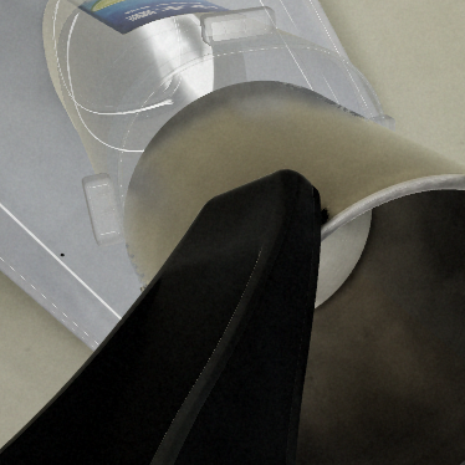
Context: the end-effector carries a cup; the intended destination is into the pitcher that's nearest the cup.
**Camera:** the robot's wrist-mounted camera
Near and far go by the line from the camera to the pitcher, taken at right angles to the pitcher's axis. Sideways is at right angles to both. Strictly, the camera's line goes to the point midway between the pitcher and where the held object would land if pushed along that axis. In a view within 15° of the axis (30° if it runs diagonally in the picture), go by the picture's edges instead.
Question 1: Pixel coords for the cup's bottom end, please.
(257, 214)

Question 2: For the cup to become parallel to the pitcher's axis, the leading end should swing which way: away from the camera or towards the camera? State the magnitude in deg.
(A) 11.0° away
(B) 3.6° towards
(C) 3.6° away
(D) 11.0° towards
B

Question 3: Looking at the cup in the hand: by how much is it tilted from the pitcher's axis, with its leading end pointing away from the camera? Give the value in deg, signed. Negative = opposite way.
3.6

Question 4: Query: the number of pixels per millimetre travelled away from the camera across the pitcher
3.2

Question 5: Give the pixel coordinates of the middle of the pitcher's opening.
(266, 187)

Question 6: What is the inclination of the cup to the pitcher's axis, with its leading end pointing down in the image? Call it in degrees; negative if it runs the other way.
1.4

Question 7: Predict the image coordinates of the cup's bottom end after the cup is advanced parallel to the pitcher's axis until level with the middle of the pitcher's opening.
(249, 204)
